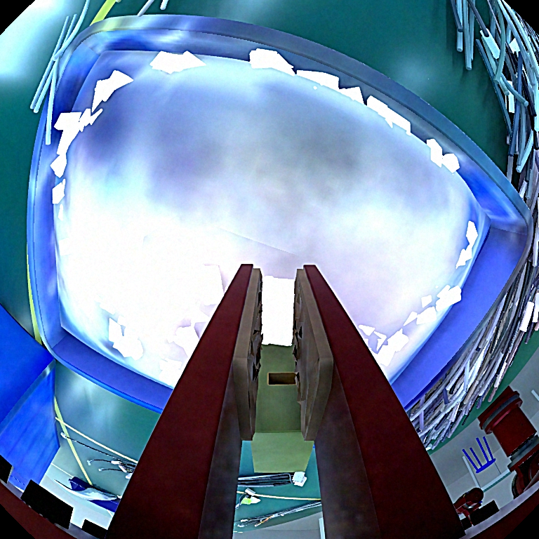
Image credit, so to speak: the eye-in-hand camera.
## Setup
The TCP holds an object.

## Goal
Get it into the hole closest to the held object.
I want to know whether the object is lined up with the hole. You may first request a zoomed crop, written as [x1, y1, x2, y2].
[180, 240, 360, 420]
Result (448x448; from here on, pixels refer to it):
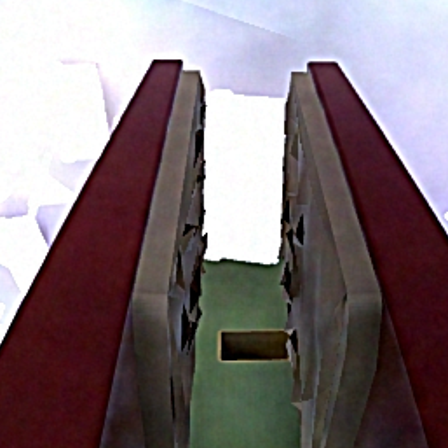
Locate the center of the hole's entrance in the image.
(256, 345)
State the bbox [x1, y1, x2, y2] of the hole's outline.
[220, 330, 292, 360]
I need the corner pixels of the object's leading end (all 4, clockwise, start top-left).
(212, 242), (284, 252), (276, 270), (200, 259)
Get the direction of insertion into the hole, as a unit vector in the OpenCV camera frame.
[0.00, 0.93, 0.37]
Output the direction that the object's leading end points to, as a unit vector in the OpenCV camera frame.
[-0.01, 0.98, 0.18]
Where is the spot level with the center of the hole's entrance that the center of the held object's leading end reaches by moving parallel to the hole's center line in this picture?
(239, 360)
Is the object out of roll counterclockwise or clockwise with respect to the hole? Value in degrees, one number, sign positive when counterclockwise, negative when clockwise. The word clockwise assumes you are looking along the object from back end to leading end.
-17
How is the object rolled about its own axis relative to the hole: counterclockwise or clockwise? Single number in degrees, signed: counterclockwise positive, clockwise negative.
-17
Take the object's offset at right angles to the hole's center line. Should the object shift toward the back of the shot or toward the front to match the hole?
Toward the back
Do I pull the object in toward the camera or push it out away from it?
Push it out away from the camera, 3 mm.
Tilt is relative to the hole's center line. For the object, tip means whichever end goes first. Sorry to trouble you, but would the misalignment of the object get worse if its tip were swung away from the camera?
No
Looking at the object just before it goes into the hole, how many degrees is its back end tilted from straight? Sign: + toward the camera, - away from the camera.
-12°
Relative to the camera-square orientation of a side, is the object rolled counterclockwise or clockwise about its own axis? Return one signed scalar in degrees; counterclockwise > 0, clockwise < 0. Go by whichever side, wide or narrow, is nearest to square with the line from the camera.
-14
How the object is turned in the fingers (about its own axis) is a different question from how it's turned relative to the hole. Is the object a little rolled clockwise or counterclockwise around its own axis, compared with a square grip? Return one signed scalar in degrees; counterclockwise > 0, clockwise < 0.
-16
